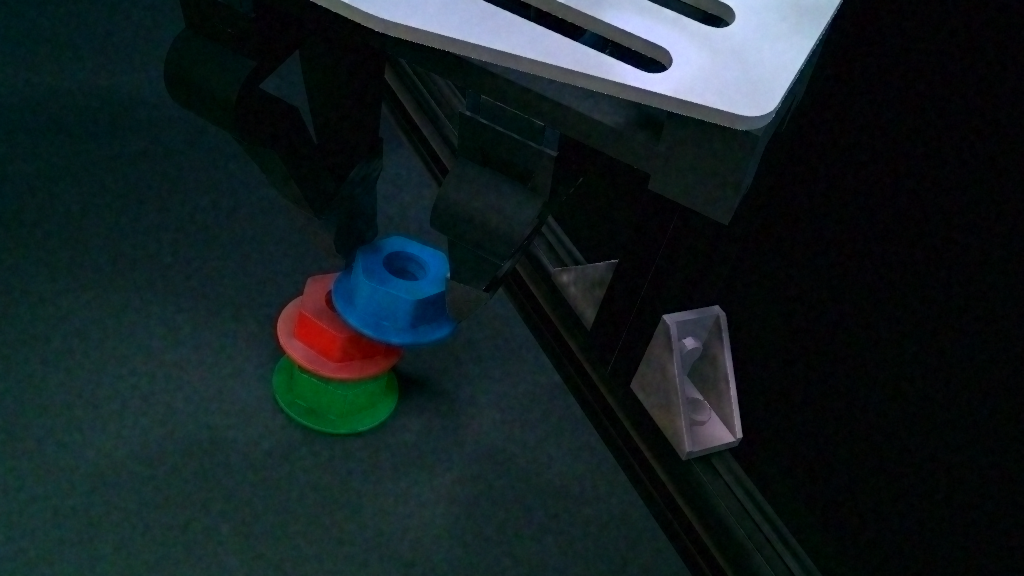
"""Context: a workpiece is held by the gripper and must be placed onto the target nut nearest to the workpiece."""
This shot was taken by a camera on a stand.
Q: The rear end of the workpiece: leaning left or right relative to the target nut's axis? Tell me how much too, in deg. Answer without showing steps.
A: 0.5° right

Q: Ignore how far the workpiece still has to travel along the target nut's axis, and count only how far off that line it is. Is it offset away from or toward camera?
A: Toward

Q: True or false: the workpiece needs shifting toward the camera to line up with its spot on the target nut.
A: False

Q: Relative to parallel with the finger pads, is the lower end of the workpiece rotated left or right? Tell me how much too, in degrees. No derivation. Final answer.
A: 0.7° left

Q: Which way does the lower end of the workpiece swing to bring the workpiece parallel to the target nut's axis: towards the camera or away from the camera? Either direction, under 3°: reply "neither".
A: away

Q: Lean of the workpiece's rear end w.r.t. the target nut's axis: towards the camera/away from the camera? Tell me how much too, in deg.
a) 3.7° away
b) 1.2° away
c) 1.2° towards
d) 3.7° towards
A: a
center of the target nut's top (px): (348, 301)
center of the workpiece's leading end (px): (396, 304)
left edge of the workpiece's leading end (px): (331, 289)
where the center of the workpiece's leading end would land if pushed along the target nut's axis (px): (393, 315)
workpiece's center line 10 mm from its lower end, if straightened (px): (403, 275)
